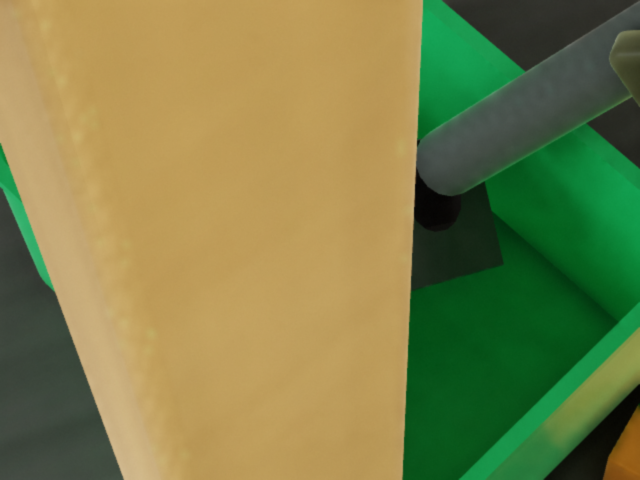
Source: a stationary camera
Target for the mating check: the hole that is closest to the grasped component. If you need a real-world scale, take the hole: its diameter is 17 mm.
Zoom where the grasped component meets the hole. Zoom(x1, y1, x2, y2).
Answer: zoom(290, 30, 620, 360)
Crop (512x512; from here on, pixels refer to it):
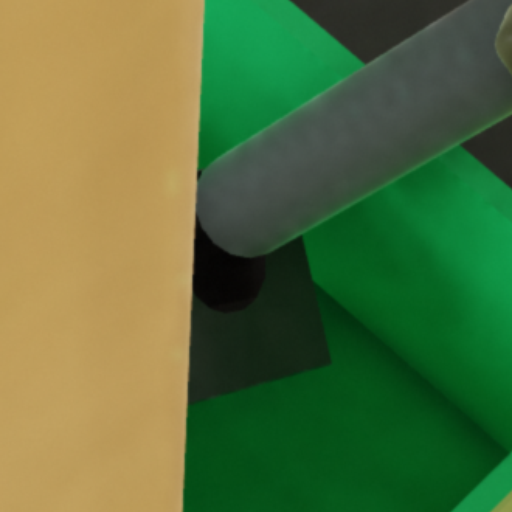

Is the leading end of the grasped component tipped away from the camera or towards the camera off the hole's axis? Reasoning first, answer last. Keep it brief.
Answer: Leading end at [236, 209]
50 mm back along its center line: [417, 100]
If it were straight, that would be at [478, 155]
The difference has a component of 40.0 px towards the camera
At about 5.02 px/mm, that's 40.0 / 5.02 = 8.0 mm
Its tail end leans asin(8.0 / 50) = 9° that way, so its leading end points away from the camera
Answer: Away

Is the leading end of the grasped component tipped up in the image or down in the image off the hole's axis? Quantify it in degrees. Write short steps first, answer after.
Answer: Leading end at [236, 209]
50 mm back along its center line: [417, 100]
If it were straight, that would be at [478, 155]
The difference has a component of 65.6 px up in the image
At about 7.25 px/mm, that's 65.6 / 7.25 = 9.0 mm
Its tail end leans asin(9.0 / 50) = 10° that way, so its leading end points down in the image
Answer: 10 degrees down

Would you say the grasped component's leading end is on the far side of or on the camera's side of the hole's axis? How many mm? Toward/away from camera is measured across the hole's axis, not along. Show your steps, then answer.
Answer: Leading end at [236, 209], hole at [223, 256]
Gap along the axis ≈ 5.8 mm
Pushed straight in, it lands at [210, 215]
Its miss has a component of 4.1 px towards the camera
Scale that way ≈ 4.9 px/mm
Offset = 4.1 / 4.9 = 0.8 mm
Answer: 0.8 mm to the camera's side

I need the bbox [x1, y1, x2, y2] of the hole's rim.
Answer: [179, 198, 265, 313]

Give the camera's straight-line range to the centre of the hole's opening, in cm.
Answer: 58.4 cm

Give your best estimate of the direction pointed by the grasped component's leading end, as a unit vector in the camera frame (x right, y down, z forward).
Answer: [-0.46, 0.27, 0.85]

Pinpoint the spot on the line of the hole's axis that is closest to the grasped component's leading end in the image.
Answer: [249, 250]
